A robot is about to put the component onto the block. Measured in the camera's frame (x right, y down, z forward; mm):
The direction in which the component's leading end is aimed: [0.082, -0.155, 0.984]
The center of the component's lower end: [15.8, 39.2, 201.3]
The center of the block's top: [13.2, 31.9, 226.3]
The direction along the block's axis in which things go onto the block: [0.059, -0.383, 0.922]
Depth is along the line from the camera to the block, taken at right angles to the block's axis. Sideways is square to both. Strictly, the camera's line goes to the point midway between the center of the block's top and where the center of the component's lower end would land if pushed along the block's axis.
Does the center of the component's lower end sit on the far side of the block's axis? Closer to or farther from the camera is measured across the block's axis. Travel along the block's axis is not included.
No

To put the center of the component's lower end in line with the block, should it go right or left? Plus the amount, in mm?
Left, 4.2 mm

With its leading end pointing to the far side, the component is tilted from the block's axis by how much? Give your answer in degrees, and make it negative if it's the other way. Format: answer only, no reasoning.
14

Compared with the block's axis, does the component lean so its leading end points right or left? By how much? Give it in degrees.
Right, 1°
